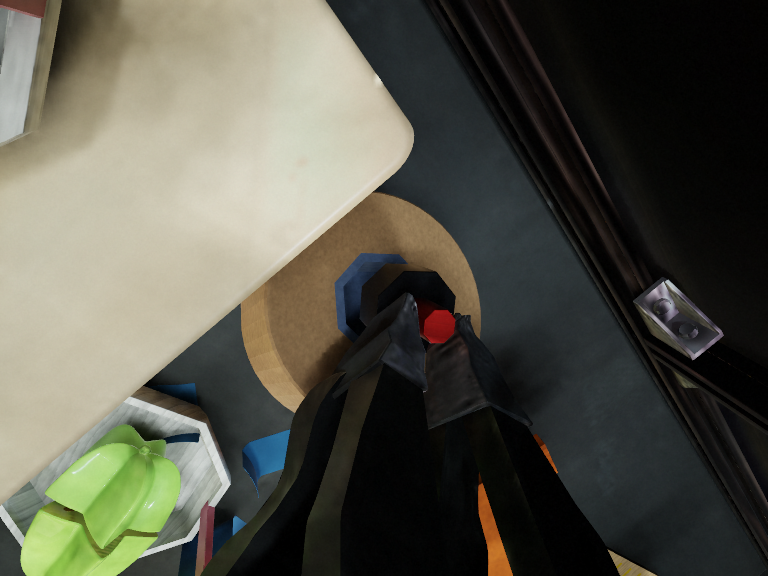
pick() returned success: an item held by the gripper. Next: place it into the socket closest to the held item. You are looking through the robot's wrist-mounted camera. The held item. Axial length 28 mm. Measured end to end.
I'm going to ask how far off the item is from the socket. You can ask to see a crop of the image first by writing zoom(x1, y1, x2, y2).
zoom(300, 220, 490, 410)
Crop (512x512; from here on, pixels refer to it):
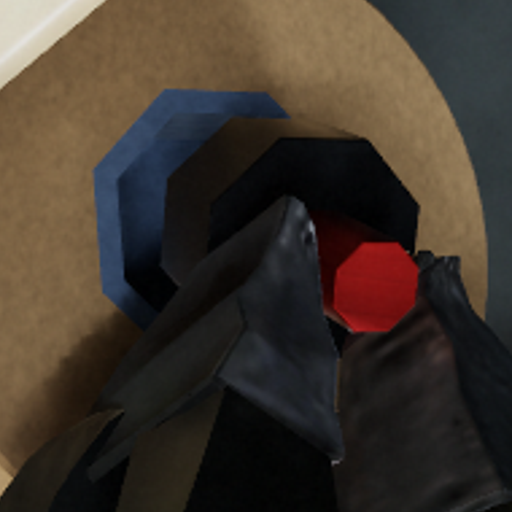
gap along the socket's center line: 7.3 mm
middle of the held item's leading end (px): [262, 222]
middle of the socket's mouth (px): [229, 228]
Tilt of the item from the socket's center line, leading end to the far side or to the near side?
far side
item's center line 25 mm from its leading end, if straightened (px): [385, 177]
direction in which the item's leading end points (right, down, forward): [-0.36, -0.19, 0.92]
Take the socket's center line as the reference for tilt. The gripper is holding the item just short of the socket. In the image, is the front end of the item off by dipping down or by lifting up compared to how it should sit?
up
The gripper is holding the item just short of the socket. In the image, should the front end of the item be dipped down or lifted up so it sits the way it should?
down
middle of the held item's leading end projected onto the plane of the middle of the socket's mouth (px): [232, 232]
